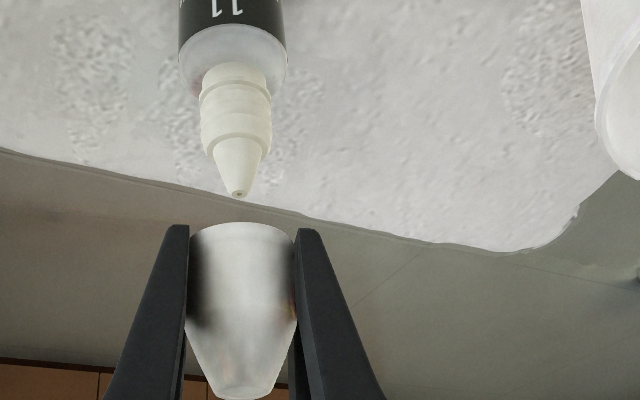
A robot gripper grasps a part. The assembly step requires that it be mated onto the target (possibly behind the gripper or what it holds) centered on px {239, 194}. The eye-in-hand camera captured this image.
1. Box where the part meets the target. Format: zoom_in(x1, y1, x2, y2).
zoom_in(70, 100, 370, 400)
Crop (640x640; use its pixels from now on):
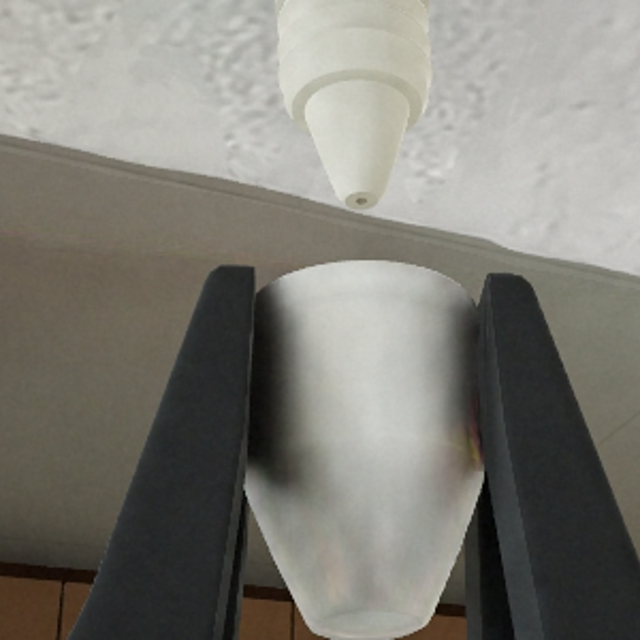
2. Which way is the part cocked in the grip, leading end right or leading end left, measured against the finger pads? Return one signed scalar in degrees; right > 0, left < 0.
-2
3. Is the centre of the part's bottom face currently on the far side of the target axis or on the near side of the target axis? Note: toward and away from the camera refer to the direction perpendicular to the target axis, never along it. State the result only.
far side
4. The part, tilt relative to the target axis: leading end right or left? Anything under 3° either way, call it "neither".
neither
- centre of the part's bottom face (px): (360, 317)
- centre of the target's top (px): (360, 201)
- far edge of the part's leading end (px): (360, 368)
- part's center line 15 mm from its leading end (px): (365, 489)
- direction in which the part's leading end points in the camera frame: [-0.08, -0.85, 0.52]
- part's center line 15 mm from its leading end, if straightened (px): (361, 488)
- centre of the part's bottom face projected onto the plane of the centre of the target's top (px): (359, 216)
